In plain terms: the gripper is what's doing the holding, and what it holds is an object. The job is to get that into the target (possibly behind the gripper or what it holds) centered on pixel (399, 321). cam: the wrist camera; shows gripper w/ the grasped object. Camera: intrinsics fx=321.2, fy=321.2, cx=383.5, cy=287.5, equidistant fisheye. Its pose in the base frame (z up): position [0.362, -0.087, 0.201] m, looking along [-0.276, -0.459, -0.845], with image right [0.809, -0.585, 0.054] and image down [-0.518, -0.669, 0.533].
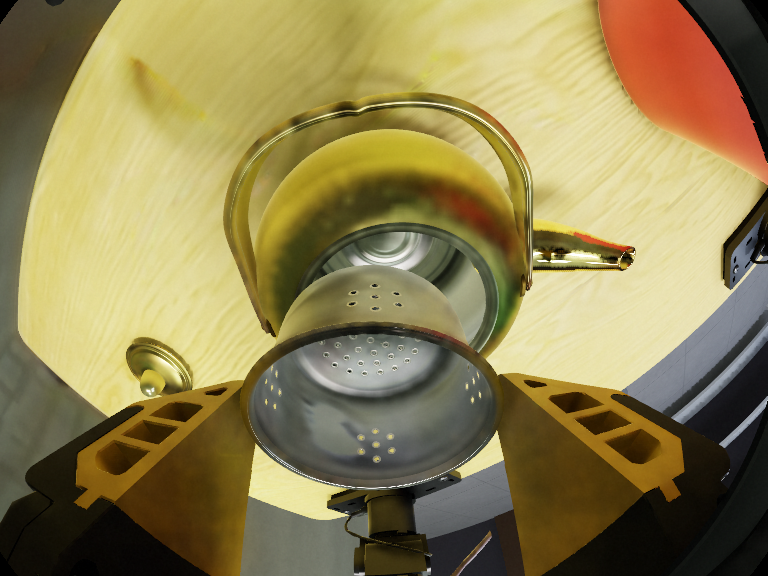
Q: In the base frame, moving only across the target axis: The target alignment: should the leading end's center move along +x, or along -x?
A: +x
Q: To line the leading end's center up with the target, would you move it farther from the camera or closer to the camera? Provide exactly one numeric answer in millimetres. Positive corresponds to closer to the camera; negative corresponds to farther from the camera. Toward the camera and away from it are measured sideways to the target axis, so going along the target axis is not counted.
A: 3
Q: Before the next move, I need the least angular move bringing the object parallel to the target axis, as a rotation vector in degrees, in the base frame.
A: [3, -2, 0]
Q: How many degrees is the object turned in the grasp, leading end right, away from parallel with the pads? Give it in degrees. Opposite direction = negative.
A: -1
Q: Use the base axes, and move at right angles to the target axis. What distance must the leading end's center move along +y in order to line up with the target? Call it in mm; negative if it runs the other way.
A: -3
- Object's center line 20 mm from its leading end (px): (372, 376)
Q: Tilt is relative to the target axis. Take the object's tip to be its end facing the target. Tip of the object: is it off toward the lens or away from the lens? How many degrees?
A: Away from the lens, 4°
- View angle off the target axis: 39°
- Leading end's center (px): (371, 339)
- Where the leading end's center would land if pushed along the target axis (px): (371, 330)
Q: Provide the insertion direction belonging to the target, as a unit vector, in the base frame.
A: [0.00, 0.00, -1.00]
